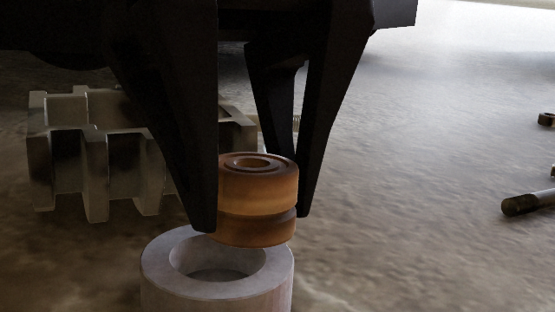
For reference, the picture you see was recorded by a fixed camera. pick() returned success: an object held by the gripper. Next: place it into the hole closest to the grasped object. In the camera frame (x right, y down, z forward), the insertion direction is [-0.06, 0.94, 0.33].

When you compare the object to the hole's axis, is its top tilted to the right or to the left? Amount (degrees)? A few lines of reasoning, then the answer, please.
Bottom at [249, 231]
20 mm back along its center line: [251, 179]
If it were straight, that would be at [251, 181]
The difference has a component of 0.3 px to the left
At about 2.81 px/mm, that's 0.3 / 2.81 = 0.1 mm
Its top leans asin(0.1 / 20) = 0° that way
=> 0°

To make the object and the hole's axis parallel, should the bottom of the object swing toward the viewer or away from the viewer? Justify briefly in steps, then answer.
If it were straight, the object would be seen about 63° from end-on
It's seen about 67° from end-on
Its top leans 67 - 63 = 4° away from the viewer, so its bottom points toward the viewer
=> Away

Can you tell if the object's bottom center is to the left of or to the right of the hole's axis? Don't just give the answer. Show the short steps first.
Bottom at [249, 231], hole at [218, 255]
Gap along the axis ≈ 7.2 mm
Pushed straight in, it lands at [248, 248]
Its miss has a component of 30.1 px to the right
Scale that way ≈ 2.74 px/mm
Offset = 30.1 / 2.74 = 11.0 mm
=> Right

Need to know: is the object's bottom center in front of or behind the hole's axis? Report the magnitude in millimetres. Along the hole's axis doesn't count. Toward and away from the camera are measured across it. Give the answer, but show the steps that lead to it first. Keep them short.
Bottom at [249, 231], hole at [218, 255]
Gap along the axis ≈ 7.2 mm
Pushed straight in, it lands at [248, 248]
Its miss has a component of 7.5 px away from the viewer
Scale that way ≈ 1.37 px/mm
Offset = 7.5 / 1.37 = 5.5 mm
=> 5.5 mm behind
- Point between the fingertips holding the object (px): [252, 223]
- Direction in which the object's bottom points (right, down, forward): [-0.05, 0.97, 0.26]
